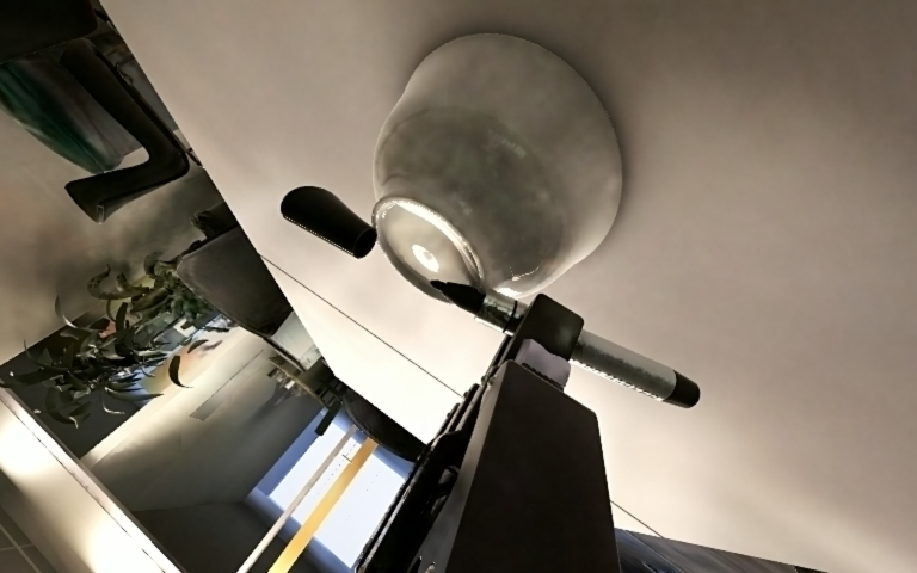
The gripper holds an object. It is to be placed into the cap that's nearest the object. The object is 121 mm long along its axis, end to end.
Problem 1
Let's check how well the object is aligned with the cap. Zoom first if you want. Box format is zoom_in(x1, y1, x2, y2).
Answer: zoom_in(310, 210, 490, 390)
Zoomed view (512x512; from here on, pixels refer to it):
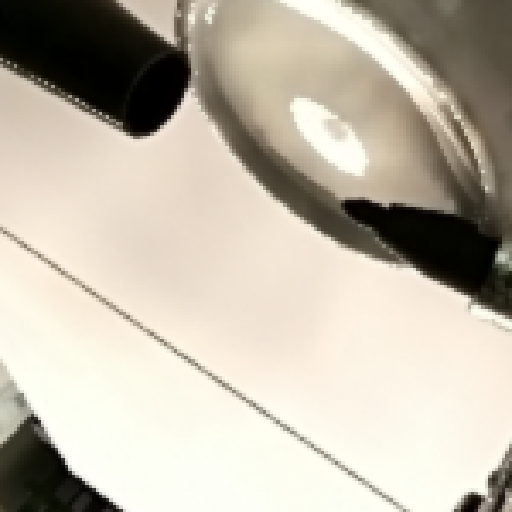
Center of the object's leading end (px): (341, 202)
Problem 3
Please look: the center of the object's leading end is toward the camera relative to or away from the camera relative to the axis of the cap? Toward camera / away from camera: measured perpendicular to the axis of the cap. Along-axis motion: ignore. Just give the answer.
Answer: Away
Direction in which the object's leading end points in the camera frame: [-0.92, -0.40, 0.00]
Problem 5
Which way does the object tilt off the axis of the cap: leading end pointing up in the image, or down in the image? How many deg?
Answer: Down, 7°
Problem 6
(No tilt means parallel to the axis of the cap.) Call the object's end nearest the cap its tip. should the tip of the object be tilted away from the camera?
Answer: yes
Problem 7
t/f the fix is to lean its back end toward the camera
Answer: true
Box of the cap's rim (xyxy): [126, 54, 186, 132]
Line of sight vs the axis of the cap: 60°
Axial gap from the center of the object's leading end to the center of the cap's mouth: 3.32 cm
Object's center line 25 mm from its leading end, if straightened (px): (485, 287)
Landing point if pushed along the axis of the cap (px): (166, 99)
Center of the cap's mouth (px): (157, 94)
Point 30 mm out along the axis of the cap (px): (317, 189)
